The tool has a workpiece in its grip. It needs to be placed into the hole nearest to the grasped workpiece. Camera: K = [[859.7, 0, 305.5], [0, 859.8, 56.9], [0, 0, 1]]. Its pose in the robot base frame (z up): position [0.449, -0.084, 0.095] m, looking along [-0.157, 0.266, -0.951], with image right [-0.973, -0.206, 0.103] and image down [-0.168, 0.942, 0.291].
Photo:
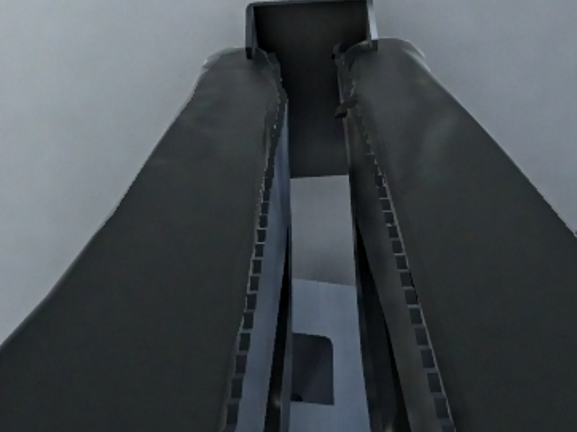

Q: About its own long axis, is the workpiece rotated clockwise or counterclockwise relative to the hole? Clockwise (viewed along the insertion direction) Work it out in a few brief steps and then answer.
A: Across its leading end, its midline runs from (269, 197) to (374, 191)
Matched to the hole, that would run from (269, 195) to (374, 192)
So it's rolled about 2° counterclockwise
Answer: counterclockwise
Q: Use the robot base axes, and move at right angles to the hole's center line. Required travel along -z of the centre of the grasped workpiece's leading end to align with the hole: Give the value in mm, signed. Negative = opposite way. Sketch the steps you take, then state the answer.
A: Move right ≈ 2.0 mm, along [-0.94, 0.15, 0.30]
Move farther from the camera ≈ -9.1 mm, along [-0.33, -0.43, -0.84]
z: 2.0 × 0.3 + -9.1 × -0.84 = 8.2 mm
Answer: -8.2
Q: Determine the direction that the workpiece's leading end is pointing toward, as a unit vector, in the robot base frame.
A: [-0.28, 0.85, -0.45]
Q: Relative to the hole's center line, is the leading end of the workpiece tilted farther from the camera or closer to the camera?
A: farther
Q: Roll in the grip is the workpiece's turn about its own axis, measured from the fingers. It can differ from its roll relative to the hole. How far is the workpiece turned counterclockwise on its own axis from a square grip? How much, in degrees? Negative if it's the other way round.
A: 0
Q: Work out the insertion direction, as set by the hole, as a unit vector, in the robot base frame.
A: [0.00, 0.89, -0.46]
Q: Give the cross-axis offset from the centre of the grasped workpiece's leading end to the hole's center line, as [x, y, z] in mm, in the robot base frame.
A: [1.1, 4.3, 8.2]
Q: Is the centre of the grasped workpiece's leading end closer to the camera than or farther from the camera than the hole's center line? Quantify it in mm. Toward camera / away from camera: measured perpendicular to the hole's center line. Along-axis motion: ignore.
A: 9.1 mm farther
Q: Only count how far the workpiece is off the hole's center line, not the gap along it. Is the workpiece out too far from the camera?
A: Yes
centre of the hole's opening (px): (274, 363)
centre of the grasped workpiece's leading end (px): (322, 194)
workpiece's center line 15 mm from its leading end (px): (314, 77)
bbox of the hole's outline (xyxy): [210, 323, 334, 405]
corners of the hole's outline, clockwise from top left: (216, 323), (332, 337), (334, 405), (210, 392)
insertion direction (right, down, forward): [-0.23, 0.70, 0.67]
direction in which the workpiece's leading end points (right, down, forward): [0.05, 0.71, 0.70]
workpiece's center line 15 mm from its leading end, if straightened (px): (368, 80)
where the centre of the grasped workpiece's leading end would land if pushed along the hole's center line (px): (288, 277)
